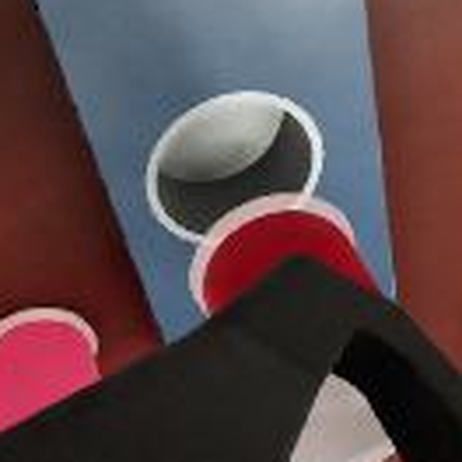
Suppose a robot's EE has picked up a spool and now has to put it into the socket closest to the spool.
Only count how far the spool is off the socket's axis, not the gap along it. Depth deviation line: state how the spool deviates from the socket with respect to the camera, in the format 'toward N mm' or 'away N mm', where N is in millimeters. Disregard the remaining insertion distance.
toward 3.9 mm
